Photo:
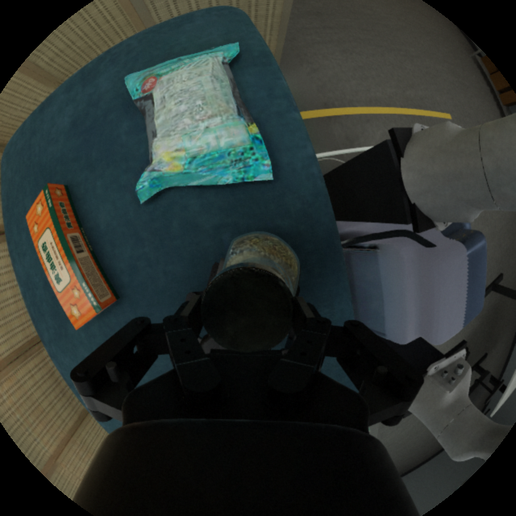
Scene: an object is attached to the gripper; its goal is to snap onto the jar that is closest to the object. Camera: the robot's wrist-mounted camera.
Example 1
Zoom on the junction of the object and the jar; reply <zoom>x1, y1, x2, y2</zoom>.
<zoom>180, 190, 350, 360</zoom>
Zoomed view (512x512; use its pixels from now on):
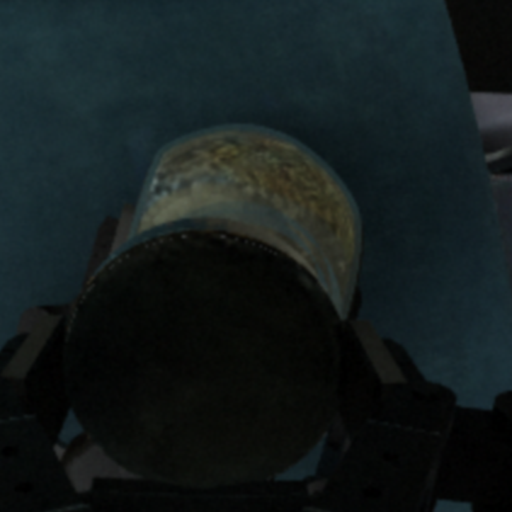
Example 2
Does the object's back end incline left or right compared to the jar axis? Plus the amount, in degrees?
0°
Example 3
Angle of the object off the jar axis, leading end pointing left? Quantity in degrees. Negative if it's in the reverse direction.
0
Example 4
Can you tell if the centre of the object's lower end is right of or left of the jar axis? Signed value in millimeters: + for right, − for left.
-8.3
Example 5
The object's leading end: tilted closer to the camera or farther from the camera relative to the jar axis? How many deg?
2° farther
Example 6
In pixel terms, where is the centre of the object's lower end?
[205, 346]
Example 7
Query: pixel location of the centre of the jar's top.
[236, 317]
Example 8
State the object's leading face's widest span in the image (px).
261
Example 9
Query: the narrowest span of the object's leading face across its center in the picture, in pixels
242
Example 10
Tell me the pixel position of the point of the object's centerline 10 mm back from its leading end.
[205, 361]
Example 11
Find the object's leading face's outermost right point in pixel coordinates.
[336, 341]
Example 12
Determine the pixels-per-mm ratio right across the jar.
3.6
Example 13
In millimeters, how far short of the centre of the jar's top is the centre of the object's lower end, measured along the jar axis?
22.7 mm
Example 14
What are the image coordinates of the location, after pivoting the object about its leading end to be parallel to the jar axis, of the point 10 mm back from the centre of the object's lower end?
[205, 363]
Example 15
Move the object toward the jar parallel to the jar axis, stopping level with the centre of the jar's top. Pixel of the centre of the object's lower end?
[206, 315]
